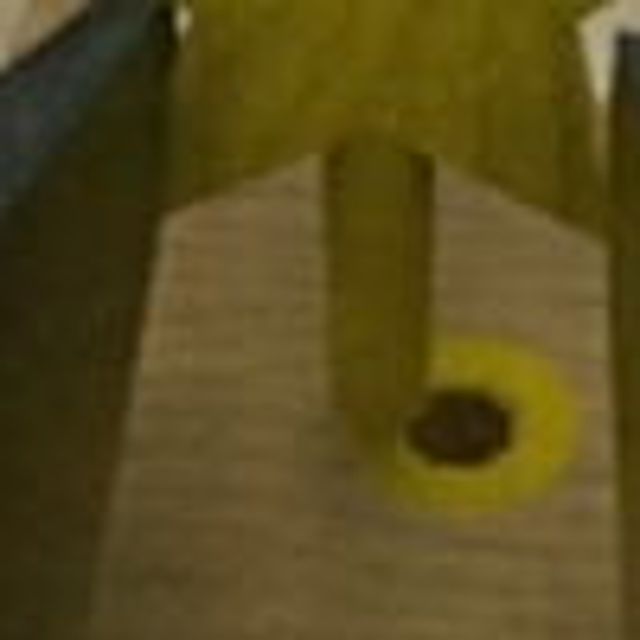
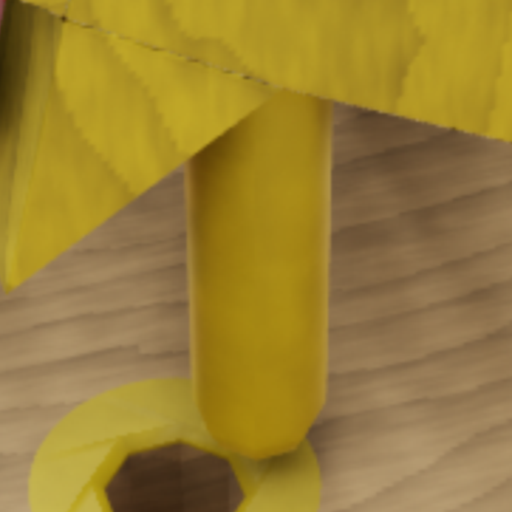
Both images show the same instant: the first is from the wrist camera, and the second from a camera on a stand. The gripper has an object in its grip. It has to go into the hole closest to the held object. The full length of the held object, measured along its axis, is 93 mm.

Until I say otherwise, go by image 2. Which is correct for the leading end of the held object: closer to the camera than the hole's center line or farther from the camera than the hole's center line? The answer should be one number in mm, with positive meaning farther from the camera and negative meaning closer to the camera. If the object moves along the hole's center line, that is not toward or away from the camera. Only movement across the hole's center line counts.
3.6

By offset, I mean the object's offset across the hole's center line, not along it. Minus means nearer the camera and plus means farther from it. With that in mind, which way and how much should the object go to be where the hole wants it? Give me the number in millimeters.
-3.6 mm

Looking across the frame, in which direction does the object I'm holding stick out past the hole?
To the right.

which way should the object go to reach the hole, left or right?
left

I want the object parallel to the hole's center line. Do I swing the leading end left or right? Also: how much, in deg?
0 deg

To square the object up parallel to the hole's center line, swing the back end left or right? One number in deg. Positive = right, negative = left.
0

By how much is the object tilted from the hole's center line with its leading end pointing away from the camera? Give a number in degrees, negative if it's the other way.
1
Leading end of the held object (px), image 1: (380, 405)
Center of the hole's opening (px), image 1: (458, 421)
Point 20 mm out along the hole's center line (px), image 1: (463, 286)
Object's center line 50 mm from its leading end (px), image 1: (380, 3)
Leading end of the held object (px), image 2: (258, 423)
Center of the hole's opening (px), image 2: (173, 484)
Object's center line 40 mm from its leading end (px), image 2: (256, 51)
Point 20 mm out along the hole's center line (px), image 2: (166, 314)
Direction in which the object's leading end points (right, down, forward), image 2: [0.10, 0.69, 0.72]
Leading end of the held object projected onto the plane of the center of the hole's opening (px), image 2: (259, 450)
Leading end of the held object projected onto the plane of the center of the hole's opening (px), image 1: (380, 426)

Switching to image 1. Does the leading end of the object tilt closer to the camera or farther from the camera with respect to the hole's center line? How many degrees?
Closer, 1 deg

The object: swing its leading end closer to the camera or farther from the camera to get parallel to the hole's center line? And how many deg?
Farther, 1 deg
